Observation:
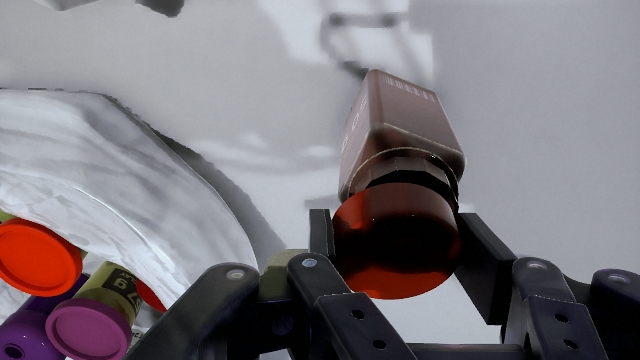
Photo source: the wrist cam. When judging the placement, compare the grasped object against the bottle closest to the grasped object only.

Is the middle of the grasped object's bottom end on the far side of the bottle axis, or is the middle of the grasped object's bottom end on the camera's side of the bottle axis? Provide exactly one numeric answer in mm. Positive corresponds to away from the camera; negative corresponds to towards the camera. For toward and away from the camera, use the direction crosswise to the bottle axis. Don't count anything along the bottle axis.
1.0
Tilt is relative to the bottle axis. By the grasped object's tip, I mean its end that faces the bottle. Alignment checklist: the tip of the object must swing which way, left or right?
right
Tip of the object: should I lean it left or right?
Right.
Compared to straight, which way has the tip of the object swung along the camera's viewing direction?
Toward the camera
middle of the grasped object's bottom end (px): (391, 230)
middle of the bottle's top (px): (405, 215)
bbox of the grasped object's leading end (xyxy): [329, 181, 453, 271]
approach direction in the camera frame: [0.07, -0.48, 0.87]
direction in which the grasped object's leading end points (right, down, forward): [-0.01, -0.62, 0.79]
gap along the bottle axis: 6.6 mm
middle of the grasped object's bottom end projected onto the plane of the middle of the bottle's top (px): (389, 219)
